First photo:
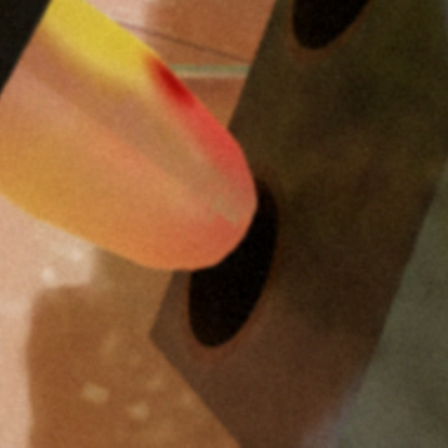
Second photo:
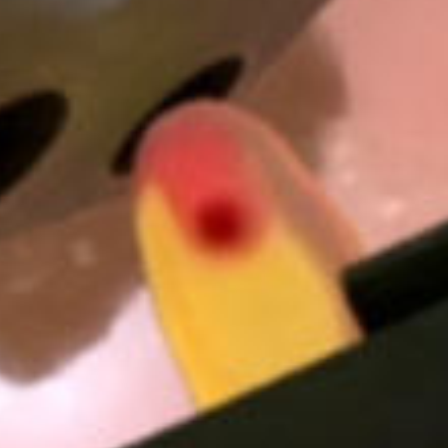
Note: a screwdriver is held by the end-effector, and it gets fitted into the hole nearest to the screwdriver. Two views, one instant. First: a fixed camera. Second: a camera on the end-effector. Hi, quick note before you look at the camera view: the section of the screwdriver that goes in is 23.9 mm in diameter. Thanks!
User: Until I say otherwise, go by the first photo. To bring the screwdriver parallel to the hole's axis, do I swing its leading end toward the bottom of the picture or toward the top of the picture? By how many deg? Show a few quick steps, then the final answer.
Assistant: Leading end at (238, 236)
30 mm back along its center line: (61, 111)
If it were straight, that would be at (37, 166)
The difference has a component of 60.9 px toward the top of the picture
At about 7.51 px/mm, that's 60.9 / 7.51 = 8.1 mm
Its rear end leans asin(8.1 / 30) = 16° that way, so its leading end points toward the bottom of the picture
=> up, 16°

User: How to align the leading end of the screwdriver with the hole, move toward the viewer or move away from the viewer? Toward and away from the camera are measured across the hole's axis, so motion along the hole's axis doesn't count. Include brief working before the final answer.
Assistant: The first photo: leading end at (238, 236), hole at (229, 260)
The second photo: leading end at (178, 116), hole at (178, 117)
Let g be the gap along the axis, d the offset away from the first photo's camera, and s the offset downward in the first photo
s ≈ -3.6 mm
In the first photo it looks -0.1 mm out along the axis: 0.91 g + 0.42 d + 0.01 s = -0.1
In the second photo it looks 0.1 mm across the axis (right is positive): -0.84 d + 0.54 s = 0.1
Solving: g = 1.1 mm, d = -2.4 mm
=> away

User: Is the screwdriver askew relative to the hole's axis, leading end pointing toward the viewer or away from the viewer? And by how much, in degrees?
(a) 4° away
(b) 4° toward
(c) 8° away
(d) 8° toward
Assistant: d
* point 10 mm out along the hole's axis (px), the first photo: (166, 239)
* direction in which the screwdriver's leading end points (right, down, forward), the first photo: [0.81, 0.58, 0.07]
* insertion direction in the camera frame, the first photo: [0.91, 0.34, 0.23]
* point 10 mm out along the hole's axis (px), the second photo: (225, 169)
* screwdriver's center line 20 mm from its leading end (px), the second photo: (240, 244)
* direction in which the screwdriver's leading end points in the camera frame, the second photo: [-0.43, -0.88, 0.18]
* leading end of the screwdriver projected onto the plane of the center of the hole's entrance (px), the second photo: (174, 110)
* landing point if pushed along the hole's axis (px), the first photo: (244, 239)

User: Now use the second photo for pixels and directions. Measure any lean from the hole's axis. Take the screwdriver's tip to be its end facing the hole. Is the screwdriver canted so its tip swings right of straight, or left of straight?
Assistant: Right

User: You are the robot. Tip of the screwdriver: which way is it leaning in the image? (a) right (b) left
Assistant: a
